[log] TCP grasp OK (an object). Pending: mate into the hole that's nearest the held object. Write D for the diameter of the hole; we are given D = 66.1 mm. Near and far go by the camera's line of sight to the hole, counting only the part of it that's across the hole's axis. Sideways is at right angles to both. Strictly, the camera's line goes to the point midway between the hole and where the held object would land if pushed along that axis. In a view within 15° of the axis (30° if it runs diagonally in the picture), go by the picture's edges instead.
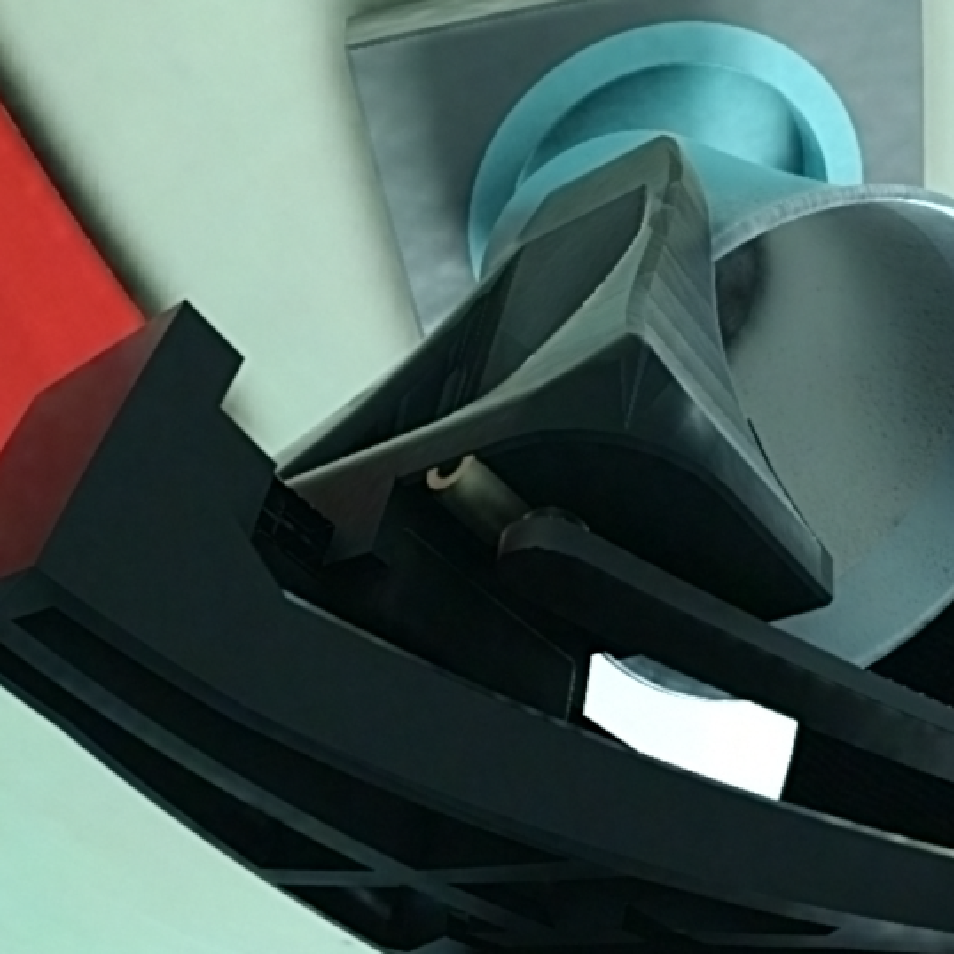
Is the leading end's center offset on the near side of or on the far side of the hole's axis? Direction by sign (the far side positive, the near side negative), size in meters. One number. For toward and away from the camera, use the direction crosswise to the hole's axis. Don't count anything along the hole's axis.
0.0018

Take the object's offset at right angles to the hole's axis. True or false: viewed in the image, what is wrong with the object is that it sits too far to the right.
False

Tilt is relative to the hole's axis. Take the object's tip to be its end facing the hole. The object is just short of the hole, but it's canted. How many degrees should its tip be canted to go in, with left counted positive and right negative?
-11°

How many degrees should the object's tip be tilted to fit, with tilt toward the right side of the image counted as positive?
11°

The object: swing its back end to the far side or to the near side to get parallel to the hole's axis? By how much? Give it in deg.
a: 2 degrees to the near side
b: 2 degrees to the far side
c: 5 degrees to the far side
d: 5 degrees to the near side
c
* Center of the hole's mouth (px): [674, 220]
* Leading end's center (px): [624, 279]
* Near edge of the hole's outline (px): [605, 82]
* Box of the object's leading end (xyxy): [480, 134, 756, 412]
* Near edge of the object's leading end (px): [554, 157]
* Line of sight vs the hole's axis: 31 degrees
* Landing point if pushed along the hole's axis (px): [616, 260]
